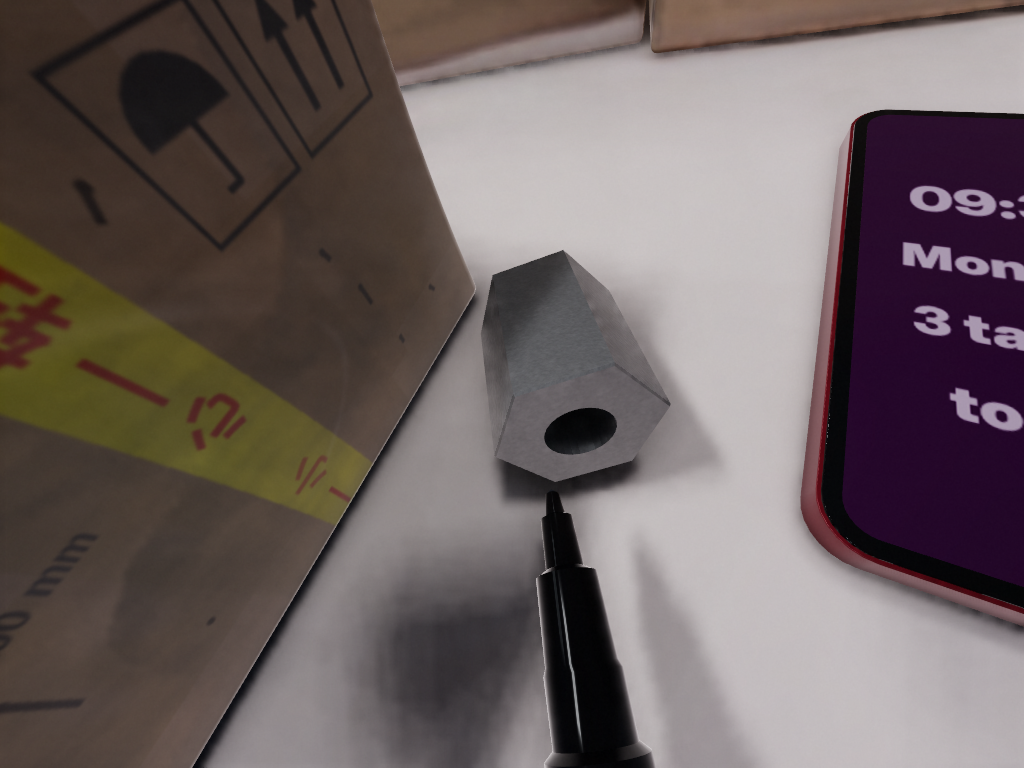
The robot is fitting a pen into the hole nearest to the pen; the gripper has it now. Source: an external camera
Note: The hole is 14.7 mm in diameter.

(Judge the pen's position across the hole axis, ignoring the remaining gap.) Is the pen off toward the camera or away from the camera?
away from the camera
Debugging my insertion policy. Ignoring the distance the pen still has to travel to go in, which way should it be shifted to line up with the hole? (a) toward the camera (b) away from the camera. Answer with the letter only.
a
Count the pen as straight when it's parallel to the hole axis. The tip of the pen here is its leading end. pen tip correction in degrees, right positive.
-2.7
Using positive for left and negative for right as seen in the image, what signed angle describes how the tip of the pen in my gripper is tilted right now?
-2.7°
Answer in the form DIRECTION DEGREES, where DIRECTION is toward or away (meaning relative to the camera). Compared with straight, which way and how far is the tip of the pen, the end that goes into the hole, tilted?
toward 7.3
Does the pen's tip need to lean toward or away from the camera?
It needs to lean away from the camera.
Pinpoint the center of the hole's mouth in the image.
(580, 432)
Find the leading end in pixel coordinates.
(551, 489)
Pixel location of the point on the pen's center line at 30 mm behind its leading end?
(586, 689)
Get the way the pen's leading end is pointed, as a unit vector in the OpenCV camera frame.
[-0.11, -0.79, 0.61]
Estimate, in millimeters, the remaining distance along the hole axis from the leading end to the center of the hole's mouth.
10.0 mm
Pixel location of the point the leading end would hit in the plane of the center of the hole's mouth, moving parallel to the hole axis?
(541, 445)
